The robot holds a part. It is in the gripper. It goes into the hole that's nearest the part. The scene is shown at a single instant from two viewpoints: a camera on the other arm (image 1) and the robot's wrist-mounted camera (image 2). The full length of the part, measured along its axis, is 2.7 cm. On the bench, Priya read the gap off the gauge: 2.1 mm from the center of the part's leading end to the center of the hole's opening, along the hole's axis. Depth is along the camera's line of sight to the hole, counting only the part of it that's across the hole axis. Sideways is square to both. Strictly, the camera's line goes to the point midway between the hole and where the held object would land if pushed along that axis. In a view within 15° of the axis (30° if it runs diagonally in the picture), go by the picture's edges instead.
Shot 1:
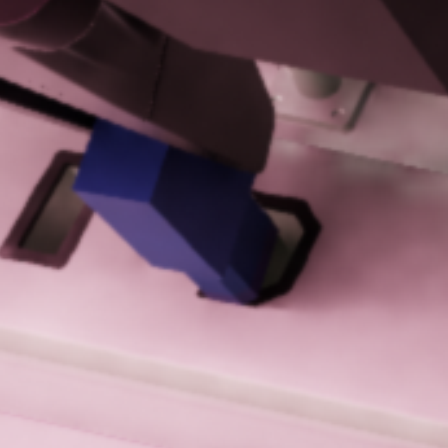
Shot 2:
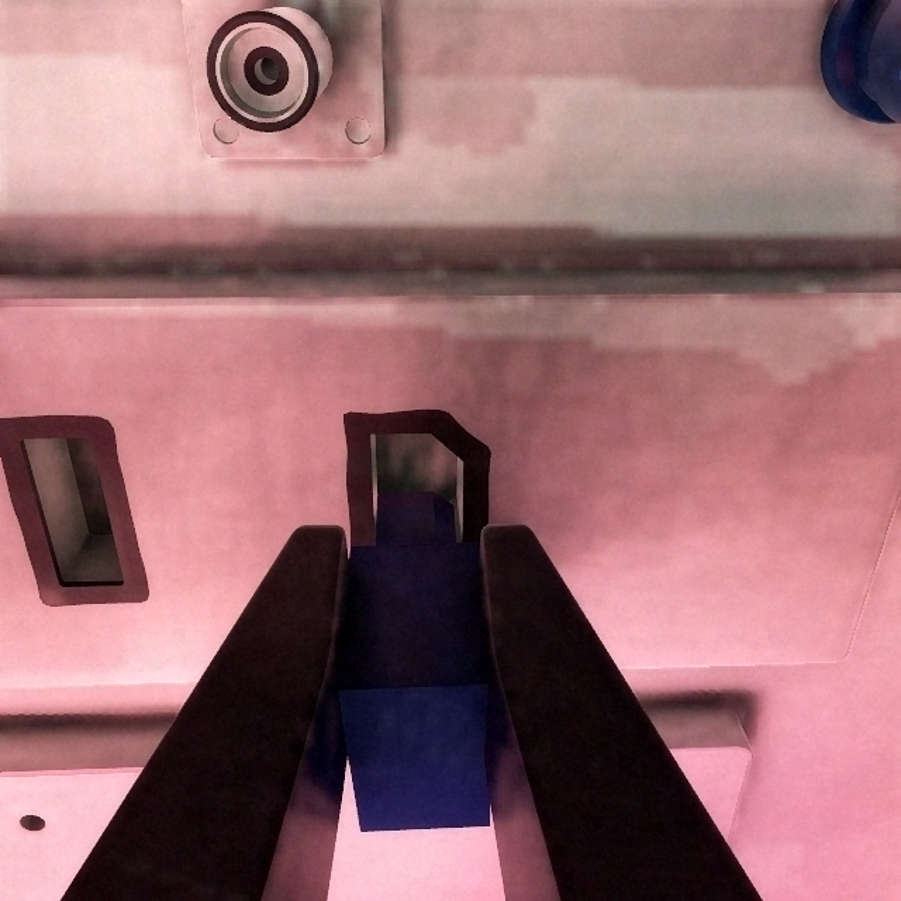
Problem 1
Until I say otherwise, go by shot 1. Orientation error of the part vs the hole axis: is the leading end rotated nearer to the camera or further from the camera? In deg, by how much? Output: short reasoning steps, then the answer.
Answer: Leading end at [246, 259]
20 mm back along its center line: [163, 168]
If it were straight, that would be at [170, 154]
The difference has a component of 7.6 px nearer to the camera
At about 5.13 px/mm, that's 7.6 / 5.13 = 1.5 mm
Its rear end leans asin(1.5 / 20) = 4° that way, so its leading end points further from the camera
Answer: 4 deg further
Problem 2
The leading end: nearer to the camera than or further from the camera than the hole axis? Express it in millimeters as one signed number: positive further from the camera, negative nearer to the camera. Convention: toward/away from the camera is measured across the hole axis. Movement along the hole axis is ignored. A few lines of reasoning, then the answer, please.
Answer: Shot 1: leading end at [246, 259], hole at [264, 250]
Shot 2: leading end at [418, 550], hole at [418, 506]
Let g be the gap along the axis, d the offset away from shot 1's camera, and s the offset to the right in shot 1
s ≈ -3.4 mm
In shot 1 it looks -0.1 mm out along the axis: 0.78 g + 0.63 d + 0.01 s = -0.1
In shot 2 it looks 4.8 mm out along the axis: 0.55 g - 0.55 d - 0.63 s = 4.8
Solving: g = 2.1 mm, d = -2.7 mm
Answer: -2.7
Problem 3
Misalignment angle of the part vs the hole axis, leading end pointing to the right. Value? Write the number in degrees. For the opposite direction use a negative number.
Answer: 6
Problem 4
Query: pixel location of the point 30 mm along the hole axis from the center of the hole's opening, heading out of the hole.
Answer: [149, 84]
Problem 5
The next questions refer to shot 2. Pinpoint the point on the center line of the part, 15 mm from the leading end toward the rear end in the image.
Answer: [419, 657]
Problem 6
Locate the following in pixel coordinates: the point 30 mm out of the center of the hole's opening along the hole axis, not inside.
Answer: [424, 713]
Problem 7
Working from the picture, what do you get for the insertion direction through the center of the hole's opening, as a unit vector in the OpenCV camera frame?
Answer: [-0.05, -0.49, 0.87]
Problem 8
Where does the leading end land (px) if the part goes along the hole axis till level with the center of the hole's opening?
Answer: [418, 539]
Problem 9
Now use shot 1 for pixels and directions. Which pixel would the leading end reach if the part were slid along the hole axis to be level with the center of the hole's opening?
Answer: [253, 269]
